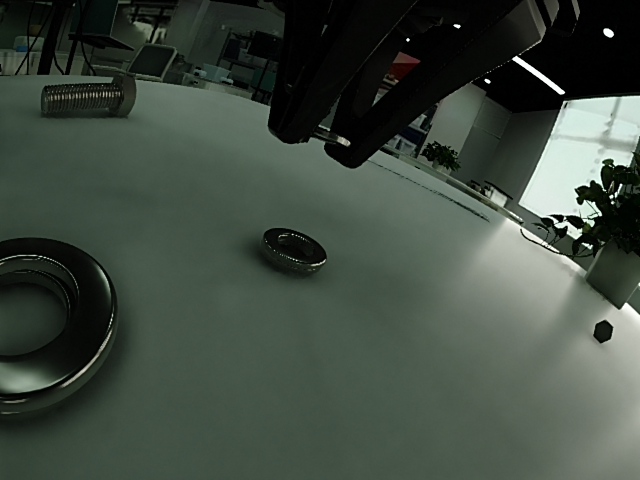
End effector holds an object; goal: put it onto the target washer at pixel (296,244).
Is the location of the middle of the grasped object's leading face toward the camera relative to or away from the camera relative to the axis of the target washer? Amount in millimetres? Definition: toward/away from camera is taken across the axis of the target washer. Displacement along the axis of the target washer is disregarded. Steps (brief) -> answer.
Leading end at [317, 136], target washer at [296, 244]
Gap along the axis ≈ 29.6 mm
Pushed straight on, it lands at [282, 225]
Its miss has a component of 12.8 px away from the camera
Scale that way ≈ 1.36 px/mm
Offset = 12.8 / 1.36 = 9.4 mm
Answer: Away, 9.4 mm

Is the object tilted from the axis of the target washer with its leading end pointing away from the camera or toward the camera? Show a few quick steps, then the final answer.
If it were straight, the object would be seen about 85° from end-on
It's seen about 95° from end-on
Its upper end leans 95 - 85 = 10° away from the camera, so its leading end points toward the camera
Answer: Toward
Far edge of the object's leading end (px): [317, 139]
